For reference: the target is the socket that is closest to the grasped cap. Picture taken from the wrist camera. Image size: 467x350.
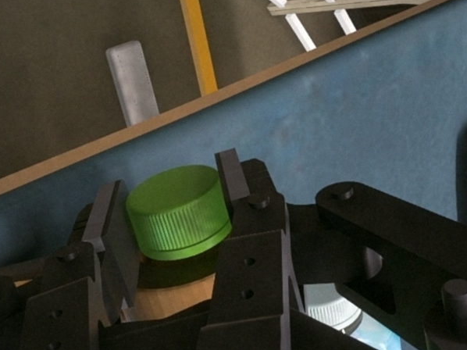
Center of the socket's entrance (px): (183, 237)
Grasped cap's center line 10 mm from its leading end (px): (177, 202)
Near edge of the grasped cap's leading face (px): (195, 255)
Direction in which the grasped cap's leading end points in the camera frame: [0.26, 0.90, 0.34]
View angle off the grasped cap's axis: 62°
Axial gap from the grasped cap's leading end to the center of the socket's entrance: 5.6 mm
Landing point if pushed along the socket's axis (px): (192, 246)
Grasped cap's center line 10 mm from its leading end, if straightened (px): (178, 202)

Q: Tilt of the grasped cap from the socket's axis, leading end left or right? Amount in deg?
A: Right, 1°

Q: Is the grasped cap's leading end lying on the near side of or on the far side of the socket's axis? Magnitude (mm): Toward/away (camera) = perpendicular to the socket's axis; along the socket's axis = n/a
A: Near side, 6.7 mm
